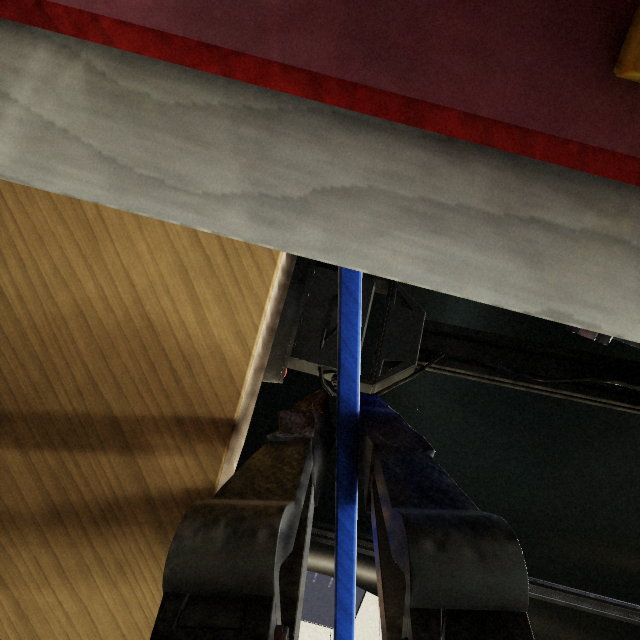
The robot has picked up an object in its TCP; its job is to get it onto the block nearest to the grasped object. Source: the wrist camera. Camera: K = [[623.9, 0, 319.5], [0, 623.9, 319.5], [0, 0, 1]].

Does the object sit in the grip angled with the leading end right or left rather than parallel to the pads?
left
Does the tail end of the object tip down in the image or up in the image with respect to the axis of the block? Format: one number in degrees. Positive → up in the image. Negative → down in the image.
+15
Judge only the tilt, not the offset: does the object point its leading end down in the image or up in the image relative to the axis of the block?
down
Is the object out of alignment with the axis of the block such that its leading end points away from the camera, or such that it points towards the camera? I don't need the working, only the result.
away
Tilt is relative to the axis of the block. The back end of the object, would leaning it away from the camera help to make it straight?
Yes
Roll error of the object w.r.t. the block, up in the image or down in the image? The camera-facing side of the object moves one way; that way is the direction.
up
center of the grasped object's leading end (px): (340,358)
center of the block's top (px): (256,382)
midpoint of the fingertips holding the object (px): (345,410)
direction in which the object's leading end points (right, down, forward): [-1.00, -0.02, 0.04]
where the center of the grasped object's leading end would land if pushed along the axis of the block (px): (269,338)
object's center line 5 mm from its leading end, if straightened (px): (352,361)
